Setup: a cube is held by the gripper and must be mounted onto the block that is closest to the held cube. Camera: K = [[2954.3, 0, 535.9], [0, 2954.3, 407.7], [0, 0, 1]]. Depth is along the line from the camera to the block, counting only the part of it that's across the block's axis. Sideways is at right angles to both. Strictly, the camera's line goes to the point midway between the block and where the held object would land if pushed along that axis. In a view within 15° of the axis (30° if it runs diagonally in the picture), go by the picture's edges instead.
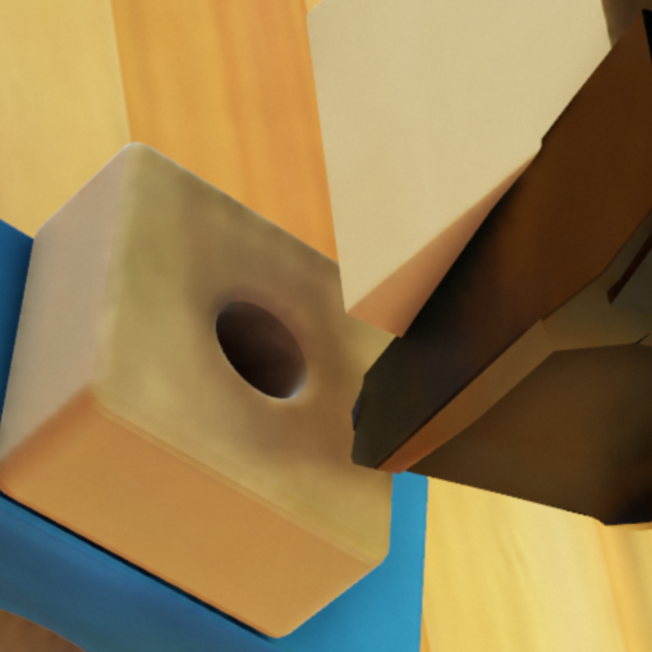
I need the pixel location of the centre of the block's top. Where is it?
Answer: (261, 343)
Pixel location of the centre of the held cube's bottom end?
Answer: (467, 226)
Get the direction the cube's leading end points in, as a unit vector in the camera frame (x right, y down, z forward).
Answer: [-0.67, 0.51, 0.54]
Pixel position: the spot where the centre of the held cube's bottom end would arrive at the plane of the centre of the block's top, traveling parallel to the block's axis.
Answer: (303, 363)
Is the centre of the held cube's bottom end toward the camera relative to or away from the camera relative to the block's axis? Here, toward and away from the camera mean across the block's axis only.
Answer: away
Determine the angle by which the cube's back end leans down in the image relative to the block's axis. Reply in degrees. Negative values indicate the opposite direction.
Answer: 0.3
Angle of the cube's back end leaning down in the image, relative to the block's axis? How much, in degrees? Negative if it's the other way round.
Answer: 0.3
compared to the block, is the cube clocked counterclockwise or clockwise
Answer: counterclockwise
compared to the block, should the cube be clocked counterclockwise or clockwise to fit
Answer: clockwise
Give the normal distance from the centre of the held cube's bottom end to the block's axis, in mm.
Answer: 4.3 mm
